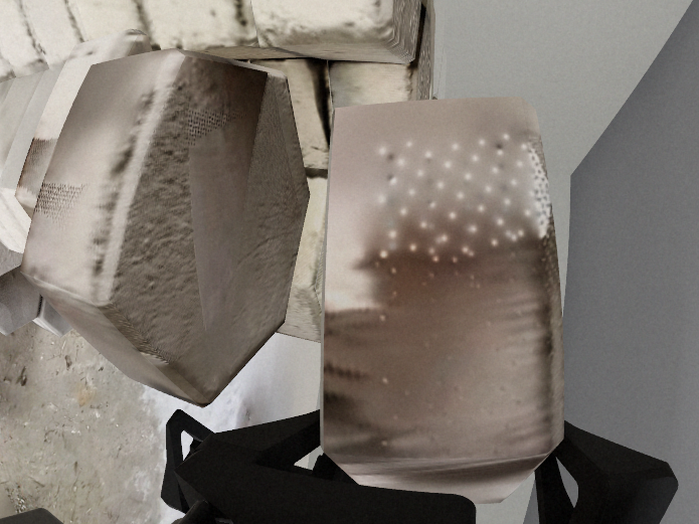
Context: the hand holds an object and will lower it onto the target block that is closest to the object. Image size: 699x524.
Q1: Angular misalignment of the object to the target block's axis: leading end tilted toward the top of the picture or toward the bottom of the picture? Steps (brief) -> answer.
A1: Leading end at (377, 302)
50 mm back along its center line: (469, 300)
If it were straight, that would be at (468, 315)
The difference has a component of 15.2 px toward the top of the picture
At about 1.86 px/mm, that's 15.2 / 1.86 = 8.2 mm
Its tail end leans asin(8.2 / 50) = 9° that way, so its leading end points toward the bottom of the picture
Final answer: down

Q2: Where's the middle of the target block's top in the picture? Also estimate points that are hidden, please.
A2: (243, 226)

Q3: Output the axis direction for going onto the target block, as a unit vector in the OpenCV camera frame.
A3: [-0.98, -0.13, 0.16]

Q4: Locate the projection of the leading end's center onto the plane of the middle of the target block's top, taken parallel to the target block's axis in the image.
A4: (238, 278)

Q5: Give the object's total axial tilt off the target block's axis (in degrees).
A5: 9°
